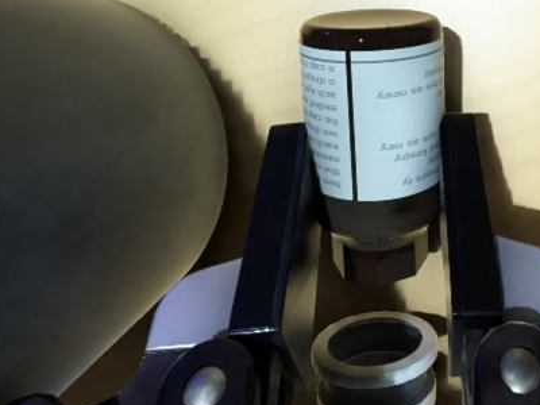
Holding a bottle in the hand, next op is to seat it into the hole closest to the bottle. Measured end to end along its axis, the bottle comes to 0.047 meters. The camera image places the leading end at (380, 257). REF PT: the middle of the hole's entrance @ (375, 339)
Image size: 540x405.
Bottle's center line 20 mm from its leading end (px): (376, 160)
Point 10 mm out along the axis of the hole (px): (373, 289)
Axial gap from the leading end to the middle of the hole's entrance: 17 mm
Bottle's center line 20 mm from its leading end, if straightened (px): (376, 154)
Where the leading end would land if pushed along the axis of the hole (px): (384, 346)

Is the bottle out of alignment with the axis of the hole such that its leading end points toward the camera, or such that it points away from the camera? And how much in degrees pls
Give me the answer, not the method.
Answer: 11° away

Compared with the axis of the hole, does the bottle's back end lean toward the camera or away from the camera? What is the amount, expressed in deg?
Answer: 11° toward

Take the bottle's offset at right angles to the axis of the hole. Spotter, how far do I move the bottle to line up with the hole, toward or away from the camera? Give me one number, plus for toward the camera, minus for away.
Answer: -3 mm

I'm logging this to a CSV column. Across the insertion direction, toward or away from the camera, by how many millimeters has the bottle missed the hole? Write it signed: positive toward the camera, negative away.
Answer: 3

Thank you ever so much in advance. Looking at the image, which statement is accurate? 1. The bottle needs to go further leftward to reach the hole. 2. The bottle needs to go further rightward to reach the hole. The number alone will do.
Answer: 1
